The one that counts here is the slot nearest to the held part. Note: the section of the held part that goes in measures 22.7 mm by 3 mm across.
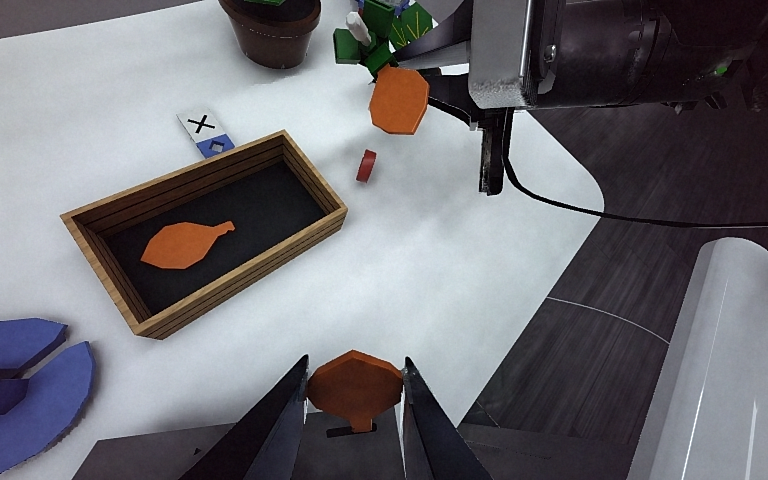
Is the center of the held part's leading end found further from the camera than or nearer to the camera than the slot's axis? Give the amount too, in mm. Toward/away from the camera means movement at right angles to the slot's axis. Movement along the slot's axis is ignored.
Nearer, 10.3 mm
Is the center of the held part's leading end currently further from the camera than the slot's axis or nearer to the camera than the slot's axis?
Nearer
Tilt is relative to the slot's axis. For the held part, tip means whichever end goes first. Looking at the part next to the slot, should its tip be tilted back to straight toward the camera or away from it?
Its tip should be tilted back toward the camera.
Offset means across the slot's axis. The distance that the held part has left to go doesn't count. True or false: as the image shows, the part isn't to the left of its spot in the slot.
True
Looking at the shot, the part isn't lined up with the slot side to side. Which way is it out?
Right
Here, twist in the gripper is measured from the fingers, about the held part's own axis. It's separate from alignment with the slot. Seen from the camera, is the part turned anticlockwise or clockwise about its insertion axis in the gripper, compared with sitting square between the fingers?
Anticlockwise
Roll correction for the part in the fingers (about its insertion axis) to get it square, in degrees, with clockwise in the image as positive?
4°
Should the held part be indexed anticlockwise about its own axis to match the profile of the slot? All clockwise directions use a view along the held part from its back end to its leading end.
Yes
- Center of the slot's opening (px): [351, 430]
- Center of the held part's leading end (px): [361, 428]
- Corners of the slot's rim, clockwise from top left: [326, 429], [376, 422], [377, 431], [325, 438]
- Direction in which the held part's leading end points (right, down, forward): [0.00, 0.77, 0.64]
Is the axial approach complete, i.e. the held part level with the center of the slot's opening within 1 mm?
No
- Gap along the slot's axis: 19.4 mm
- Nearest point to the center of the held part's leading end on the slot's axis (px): [348, 405]
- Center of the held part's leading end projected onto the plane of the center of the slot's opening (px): [363, 452]
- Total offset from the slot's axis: 11.3 mm
